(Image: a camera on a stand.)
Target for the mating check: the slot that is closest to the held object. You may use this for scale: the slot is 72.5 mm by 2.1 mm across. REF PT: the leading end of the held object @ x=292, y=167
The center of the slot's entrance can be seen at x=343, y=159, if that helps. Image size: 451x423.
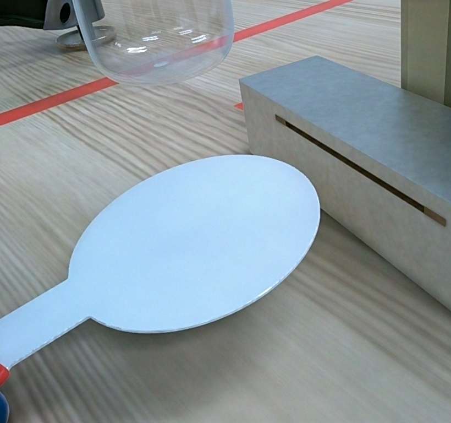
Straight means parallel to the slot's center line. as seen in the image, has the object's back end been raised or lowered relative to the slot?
it's been lowered.

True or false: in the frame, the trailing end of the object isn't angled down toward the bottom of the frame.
False

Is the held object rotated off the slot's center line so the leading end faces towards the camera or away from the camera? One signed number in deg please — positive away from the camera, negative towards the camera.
1

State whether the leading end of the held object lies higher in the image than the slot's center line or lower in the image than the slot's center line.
higher

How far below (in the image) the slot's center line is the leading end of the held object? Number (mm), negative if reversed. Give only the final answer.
-3

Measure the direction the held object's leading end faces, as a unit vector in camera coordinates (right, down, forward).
[0.79, -0.50, 0.36]

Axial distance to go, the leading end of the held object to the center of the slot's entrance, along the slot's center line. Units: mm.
18 mm

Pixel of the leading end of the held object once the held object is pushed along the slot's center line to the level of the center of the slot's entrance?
x=340, y=148

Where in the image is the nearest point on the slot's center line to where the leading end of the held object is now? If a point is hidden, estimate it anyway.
x=296, y=178

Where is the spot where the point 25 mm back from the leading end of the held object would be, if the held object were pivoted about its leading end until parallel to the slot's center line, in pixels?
x=219, y=196
